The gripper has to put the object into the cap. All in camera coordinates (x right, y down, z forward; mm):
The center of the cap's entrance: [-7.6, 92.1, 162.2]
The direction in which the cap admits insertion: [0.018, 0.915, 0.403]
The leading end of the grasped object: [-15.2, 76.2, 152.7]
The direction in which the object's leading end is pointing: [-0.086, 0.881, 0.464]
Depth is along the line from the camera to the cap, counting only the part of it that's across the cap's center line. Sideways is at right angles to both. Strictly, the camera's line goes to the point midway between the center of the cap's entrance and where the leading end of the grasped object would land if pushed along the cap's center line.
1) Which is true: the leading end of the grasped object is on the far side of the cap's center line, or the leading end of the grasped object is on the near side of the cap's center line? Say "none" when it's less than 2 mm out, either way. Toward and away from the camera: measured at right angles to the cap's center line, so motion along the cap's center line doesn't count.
none
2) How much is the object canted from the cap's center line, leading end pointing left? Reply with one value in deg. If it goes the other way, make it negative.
5
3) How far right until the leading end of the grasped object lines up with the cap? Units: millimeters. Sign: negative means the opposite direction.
7
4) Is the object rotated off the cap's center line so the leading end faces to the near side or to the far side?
Far side
